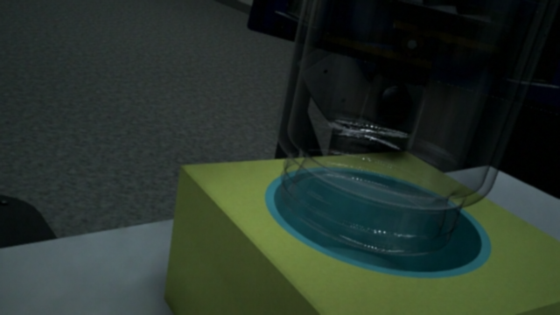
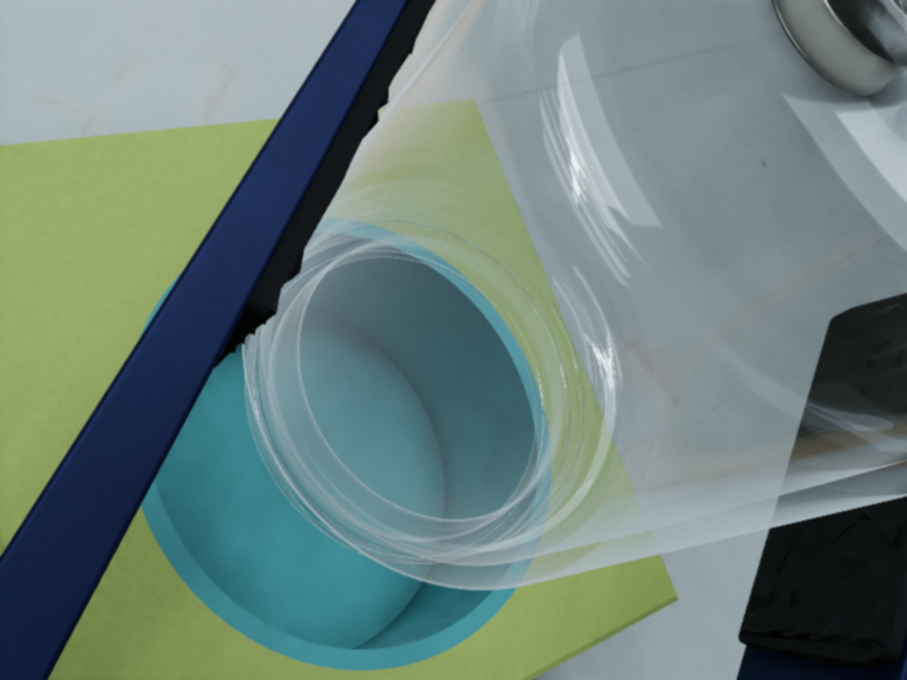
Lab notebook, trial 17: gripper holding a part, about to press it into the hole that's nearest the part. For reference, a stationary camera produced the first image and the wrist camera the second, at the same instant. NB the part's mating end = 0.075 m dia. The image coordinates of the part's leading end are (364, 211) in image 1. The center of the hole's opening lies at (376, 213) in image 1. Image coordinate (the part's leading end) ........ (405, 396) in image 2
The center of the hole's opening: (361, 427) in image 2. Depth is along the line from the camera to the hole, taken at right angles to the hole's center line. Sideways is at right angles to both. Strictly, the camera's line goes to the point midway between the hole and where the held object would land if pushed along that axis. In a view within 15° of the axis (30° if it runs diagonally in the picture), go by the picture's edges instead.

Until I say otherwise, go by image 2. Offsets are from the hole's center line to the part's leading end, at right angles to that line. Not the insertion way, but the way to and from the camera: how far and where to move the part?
9.4 mm closer to the camera
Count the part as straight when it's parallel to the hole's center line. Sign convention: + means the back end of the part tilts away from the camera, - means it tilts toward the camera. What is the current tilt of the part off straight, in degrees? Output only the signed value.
-3
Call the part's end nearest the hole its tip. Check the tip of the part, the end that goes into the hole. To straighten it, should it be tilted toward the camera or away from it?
Toward the camera
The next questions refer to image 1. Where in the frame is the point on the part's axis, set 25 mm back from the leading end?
(383, 146)
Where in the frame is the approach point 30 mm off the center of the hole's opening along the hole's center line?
(396, 137)
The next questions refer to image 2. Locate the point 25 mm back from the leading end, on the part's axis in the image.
(470, 353)
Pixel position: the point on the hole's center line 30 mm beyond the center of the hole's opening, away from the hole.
(444, 378)
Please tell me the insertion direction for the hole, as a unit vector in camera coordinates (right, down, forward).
[-0.50, 0.33, 0.80]
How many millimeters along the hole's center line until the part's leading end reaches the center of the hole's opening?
3.3 mm
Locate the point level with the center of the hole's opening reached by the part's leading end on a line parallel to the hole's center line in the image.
(397, 401)
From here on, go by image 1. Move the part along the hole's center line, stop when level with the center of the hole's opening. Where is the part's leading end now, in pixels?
(362, 220)
